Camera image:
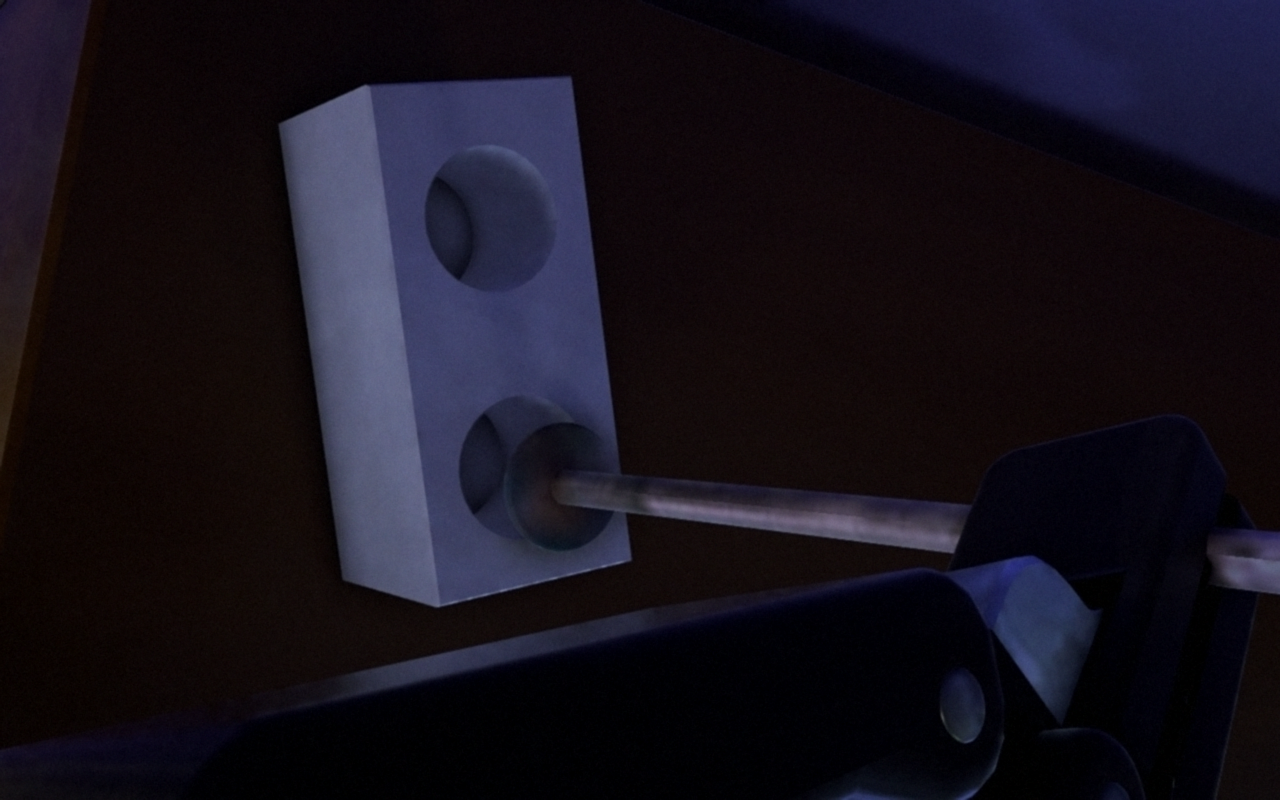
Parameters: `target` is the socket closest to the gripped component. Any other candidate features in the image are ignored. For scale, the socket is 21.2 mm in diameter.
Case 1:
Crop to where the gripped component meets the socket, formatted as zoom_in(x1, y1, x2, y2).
zoom_in(330, 300, 830, 800)
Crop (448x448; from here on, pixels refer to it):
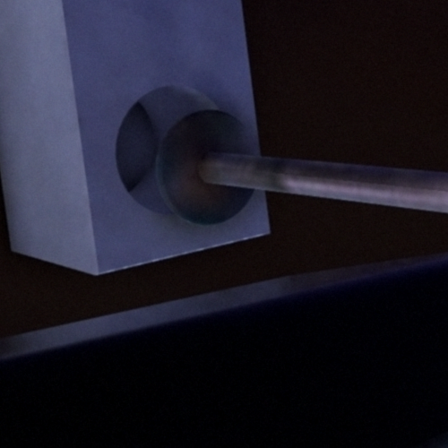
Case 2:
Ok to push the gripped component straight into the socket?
Not yet. Move the gripped component 2 mm toward the top of the picture and 5 mm nearer to the camera. Then slide it straight in.
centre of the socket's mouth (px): [174, 150]
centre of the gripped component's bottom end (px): [205, 167]
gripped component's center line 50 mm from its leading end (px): [394, 186]
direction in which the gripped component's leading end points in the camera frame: [-0.55, -0.01, 0.84]
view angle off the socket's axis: 27.8 deg
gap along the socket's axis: 2 mm
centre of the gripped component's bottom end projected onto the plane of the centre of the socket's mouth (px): [201, 166]
